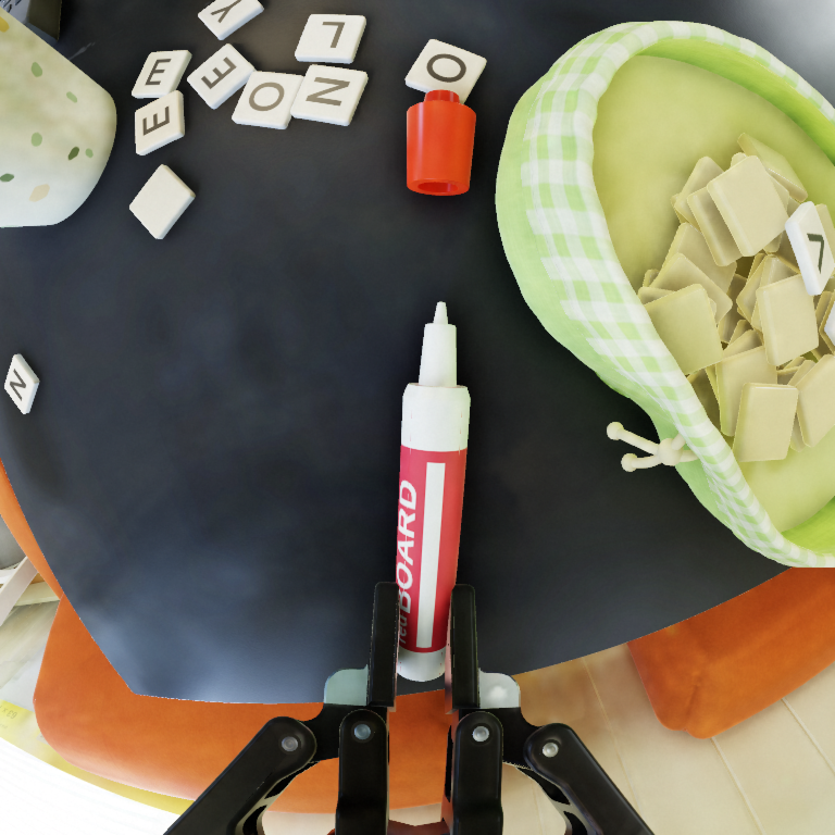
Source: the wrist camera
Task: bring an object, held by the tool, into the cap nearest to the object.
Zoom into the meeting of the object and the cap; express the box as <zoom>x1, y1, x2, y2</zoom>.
<zoom>240, 90, 590, 440</zoom>
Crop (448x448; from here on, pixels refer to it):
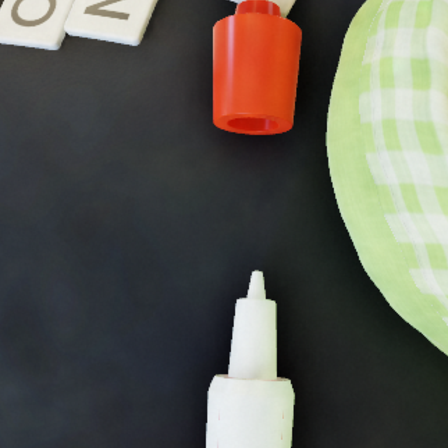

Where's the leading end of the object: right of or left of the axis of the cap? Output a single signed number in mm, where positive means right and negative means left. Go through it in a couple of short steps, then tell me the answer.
Leading end at [257, 271], cap at [253, 124]
Gap along the axis ≈ 30.8 mm
Pushed straight in, it lands at [264, 128]
Its miss has a component of 11.7 px right
Scale that way ≈ 4.86 px/mm
Offset = 11.7 / 4.86 = 2.4 mm
=> 2.4

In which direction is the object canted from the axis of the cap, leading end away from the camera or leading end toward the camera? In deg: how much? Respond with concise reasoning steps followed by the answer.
If it were straight, the object would be seen about 89° from end-on
It's seen about 82° from end-on
Its tail end leans 89 - 82 = 7° toward the camera, so its leading end points away from the camera
=> Away, 7 degrees

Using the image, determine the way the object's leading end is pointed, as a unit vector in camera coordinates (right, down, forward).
[0.05, -0.99, -0.14]

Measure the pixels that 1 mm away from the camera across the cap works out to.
1.3

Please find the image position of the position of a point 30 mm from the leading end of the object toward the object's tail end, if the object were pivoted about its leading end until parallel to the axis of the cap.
[249, 411]
